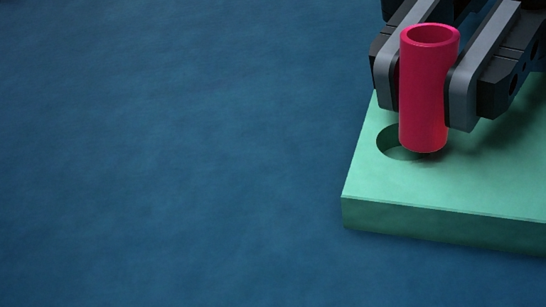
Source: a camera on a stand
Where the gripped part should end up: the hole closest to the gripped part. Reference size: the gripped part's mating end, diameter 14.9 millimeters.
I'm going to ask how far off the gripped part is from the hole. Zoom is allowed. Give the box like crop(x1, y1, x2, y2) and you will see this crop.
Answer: crop(250, 0, 490, 240)
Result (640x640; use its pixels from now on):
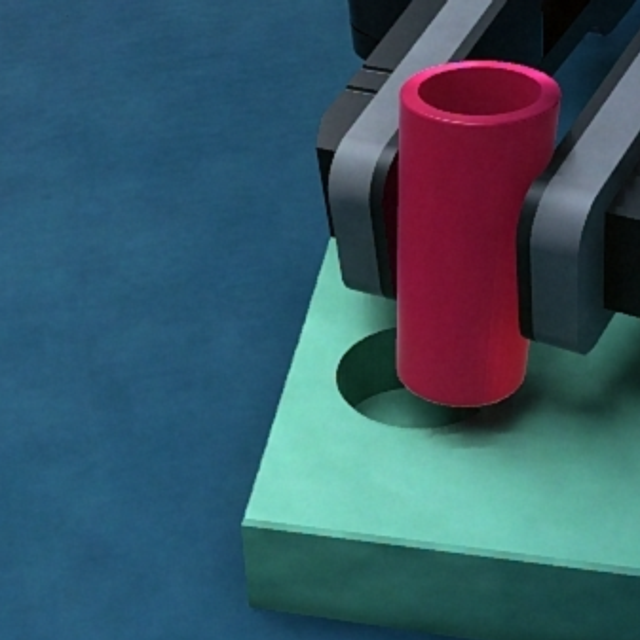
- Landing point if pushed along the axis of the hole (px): (458, 403)
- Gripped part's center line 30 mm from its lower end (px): (476, 139)
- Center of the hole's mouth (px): (416, 375)
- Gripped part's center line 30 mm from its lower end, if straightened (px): (469, 155)
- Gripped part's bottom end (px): (459, 375)
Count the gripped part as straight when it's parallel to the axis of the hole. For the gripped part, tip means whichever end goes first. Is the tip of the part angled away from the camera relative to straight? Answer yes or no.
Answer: no
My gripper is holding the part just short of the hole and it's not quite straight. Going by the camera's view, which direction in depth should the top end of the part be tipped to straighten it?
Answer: Toward the camera
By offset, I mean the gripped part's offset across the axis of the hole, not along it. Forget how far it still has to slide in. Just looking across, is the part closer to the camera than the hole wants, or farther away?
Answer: closer
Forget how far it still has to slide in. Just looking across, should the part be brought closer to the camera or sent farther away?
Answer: farther away
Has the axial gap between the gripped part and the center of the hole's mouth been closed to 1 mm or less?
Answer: No
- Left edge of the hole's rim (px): (335, 373)
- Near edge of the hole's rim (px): (414, 428)
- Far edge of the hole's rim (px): (419, 325)
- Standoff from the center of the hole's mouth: 4 mm
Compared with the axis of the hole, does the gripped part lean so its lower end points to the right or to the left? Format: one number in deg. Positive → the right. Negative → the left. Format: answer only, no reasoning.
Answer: -1
